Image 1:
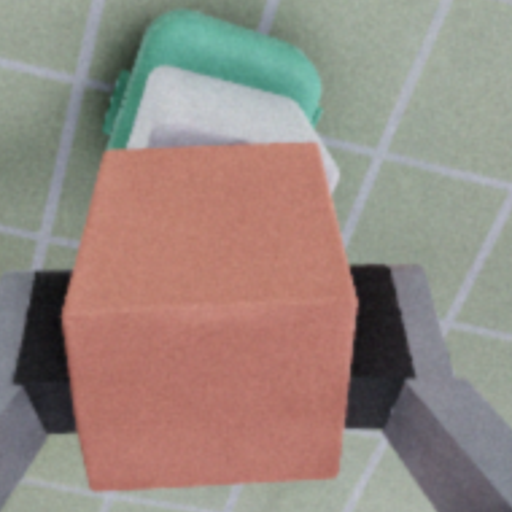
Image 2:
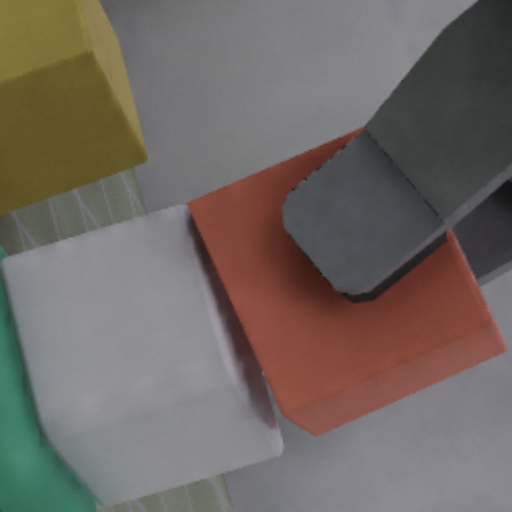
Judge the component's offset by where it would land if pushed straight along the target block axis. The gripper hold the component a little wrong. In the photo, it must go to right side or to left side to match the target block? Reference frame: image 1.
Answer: Right side

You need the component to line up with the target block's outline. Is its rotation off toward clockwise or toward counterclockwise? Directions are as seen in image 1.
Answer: It's off toward counterclockwise.

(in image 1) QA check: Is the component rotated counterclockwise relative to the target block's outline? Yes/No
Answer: Yes

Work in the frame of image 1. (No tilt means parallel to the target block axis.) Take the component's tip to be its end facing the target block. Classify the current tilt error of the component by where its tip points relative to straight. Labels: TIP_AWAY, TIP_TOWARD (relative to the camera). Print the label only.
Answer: TIP_TOWARD
